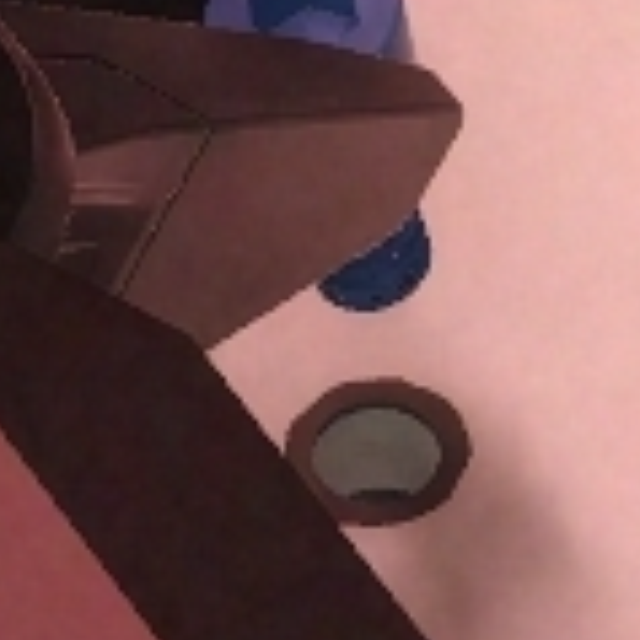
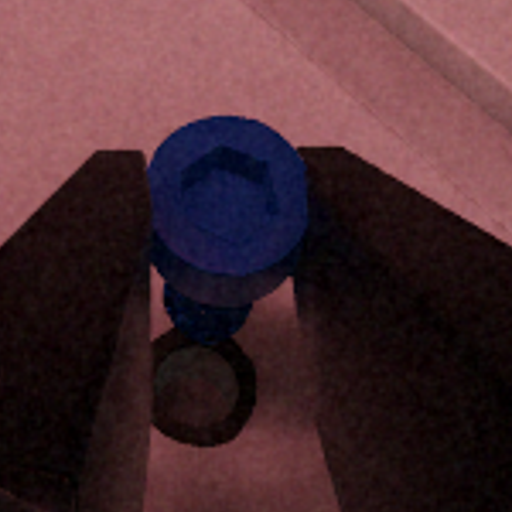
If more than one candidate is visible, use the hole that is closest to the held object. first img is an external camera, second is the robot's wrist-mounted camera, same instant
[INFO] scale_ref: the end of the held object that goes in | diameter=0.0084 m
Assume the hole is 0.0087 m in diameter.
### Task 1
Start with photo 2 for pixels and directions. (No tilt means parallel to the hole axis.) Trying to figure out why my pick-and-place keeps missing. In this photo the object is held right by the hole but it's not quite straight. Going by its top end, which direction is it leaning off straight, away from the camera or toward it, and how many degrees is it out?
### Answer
Toward the camera, 8°

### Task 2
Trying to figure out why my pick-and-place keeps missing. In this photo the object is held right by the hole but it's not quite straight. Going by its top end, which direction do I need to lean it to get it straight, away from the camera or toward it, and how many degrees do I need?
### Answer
Away from the camera, 8°

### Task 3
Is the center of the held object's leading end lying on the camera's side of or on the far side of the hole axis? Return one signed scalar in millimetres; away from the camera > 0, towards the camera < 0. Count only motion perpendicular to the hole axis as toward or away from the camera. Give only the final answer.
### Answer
0.5

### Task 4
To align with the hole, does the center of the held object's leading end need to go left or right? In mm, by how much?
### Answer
right, 0.5 mm
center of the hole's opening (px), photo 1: (376, 451)
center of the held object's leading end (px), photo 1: (371, 262)
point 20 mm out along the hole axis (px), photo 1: (367, 269)
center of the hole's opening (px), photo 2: (196, 383)
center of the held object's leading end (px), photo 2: (206, 298)
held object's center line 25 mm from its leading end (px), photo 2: (226, 207)
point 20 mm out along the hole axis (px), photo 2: (211, 303)
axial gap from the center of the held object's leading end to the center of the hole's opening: 19.9 mm
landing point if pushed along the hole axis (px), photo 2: (192, 378)
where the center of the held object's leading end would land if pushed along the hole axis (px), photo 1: (380, 444)
